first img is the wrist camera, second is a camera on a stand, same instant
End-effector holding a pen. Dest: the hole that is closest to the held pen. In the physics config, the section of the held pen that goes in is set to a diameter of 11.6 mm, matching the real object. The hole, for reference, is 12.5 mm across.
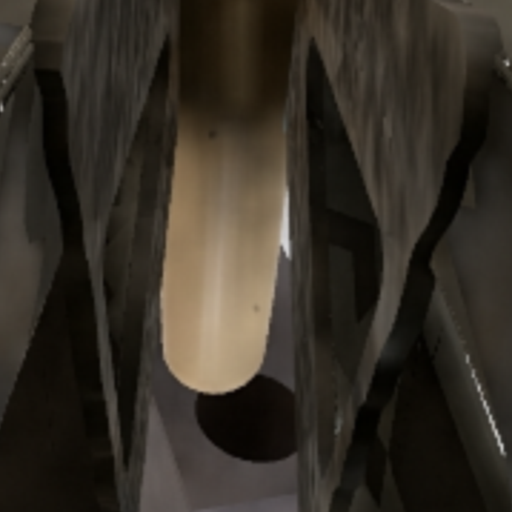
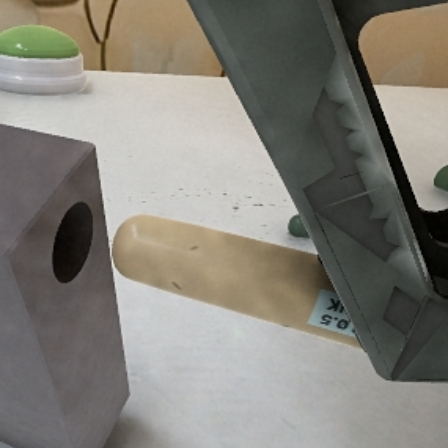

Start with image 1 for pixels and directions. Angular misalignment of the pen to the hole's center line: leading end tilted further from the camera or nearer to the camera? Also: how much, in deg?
Nearer, 3°

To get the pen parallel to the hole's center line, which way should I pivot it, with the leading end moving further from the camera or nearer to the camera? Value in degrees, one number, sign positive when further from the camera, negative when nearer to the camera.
3

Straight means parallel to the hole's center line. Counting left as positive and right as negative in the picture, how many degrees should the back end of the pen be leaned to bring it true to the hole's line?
-10°

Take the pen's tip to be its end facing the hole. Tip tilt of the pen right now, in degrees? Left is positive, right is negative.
-10°
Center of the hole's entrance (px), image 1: (252, 415)
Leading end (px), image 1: (212, 376)
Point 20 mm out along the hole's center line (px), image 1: (301, 278)
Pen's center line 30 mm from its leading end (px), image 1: (228, 116)
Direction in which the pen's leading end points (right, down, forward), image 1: [-0.07, 0.81, 0.58]
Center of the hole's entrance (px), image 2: (73, 243)
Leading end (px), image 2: (114, 240)
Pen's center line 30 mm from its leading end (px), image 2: (307, 293)
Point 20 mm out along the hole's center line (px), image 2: (200, 278)
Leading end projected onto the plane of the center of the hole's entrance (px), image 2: (90, 234)
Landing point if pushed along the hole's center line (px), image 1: (203, 403)

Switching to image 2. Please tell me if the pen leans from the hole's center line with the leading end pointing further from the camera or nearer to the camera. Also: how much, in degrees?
Nearer, 10°

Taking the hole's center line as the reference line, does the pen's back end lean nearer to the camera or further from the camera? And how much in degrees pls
Further, 10°
